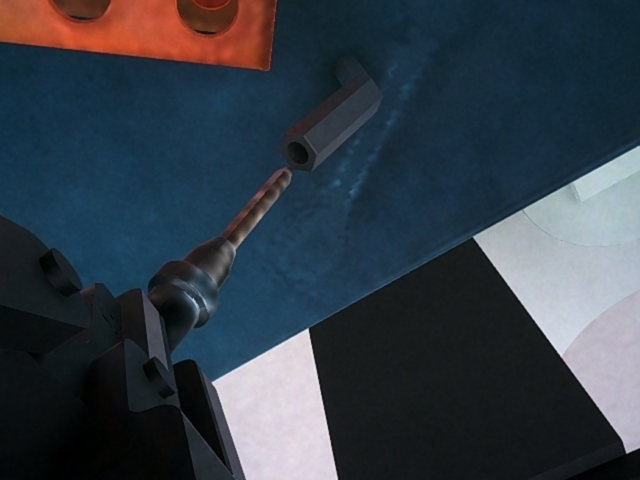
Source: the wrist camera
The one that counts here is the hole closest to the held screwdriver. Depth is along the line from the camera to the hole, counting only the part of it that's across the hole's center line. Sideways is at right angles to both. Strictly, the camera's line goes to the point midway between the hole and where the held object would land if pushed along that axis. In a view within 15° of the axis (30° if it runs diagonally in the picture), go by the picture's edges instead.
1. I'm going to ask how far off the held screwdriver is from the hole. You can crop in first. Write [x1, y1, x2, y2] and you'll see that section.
[190, 90, 380, 280]
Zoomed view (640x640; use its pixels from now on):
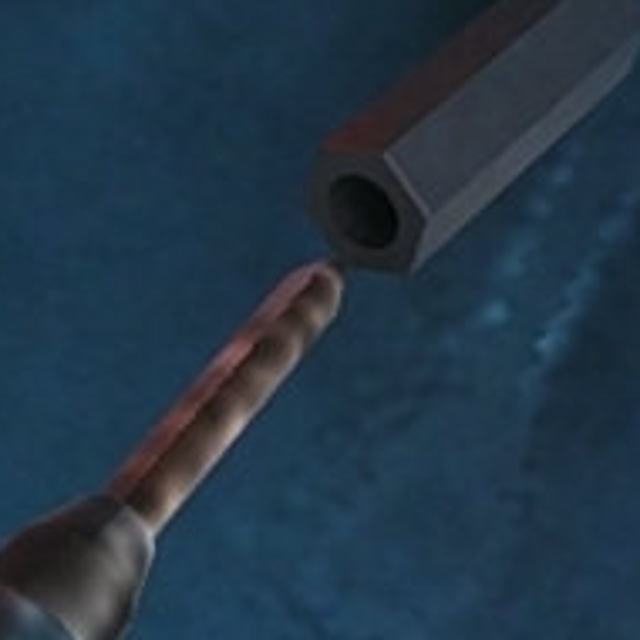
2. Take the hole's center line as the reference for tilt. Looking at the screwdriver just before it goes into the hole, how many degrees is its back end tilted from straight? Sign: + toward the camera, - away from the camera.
+7°
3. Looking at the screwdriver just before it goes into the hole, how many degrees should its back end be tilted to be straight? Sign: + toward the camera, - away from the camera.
-7°
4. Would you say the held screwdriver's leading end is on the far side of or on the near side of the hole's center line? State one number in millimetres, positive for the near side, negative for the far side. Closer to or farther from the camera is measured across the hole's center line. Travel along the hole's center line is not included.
4
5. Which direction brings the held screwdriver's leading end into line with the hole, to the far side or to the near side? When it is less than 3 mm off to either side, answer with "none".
Far side
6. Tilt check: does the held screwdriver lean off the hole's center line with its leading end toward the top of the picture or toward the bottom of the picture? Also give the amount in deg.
5° up
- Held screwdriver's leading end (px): [332, 269]
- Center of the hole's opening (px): [362, 212]
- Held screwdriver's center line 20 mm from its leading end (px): [211, 414]
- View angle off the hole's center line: 45°
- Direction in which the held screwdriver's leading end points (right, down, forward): [0.39, -0.57, 0.73]
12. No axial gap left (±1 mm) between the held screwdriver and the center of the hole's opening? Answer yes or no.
No
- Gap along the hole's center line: 11 mm
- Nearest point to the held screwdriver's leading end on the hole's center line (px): [287, 277]
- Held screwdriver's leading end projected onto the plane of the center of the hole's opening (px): [407, 203]
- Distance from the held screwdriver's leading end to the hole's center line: 5 mm
